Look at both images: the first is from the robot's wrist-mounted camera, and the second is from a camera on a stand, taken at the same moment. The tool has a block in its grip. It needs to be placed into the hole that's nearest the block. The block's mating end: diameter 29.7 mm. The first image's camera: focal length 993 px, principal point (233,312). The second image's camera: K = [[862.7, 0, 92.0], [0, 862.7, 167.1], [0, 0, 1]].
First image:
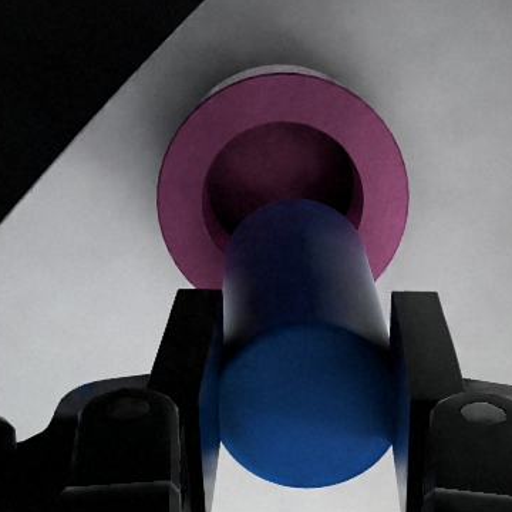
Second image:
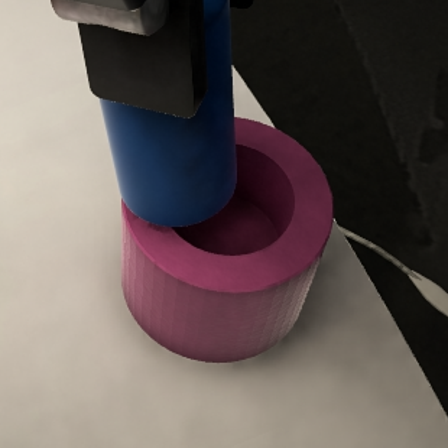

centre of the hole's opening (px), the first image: (282,202)
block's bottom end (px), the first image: (295,264)
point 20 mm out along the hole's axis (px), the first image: (284,220)
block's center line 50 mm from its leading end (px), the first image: (302,376)
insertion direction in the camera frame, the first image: [0.03, -0.28, 0.96]
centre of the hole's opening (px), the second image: (227,196)
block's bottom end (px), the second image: (177,180)
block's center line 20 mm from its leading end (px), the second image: (171,127)
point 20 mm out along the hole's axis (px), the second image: (236,148)
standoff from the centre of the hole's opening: 3 mm
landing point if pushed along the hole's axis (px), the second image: (176,187)
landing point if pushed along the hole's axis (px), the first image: (294,260)

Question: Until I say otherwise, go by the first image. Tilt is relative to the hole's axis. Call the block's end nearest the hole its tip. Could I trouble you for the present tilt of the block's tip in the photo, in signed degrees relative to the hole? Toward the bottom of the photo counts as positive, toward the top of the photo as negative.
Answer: -8°

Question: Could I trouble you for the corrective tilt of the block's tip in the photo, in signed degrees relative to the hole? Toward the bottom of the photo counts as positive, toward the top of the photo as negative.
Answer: +8°

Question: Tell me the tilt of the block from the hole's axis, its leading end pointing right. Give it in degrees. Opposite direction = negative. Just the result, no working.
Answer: 0

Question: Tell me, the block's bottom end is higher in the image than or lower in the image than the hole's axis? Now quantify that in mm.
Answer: lower, 12 mm

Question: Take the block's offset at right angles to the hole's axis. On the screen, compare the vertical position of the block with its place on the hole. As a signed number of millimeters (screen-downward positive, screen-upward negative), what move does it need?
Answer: -12 mm
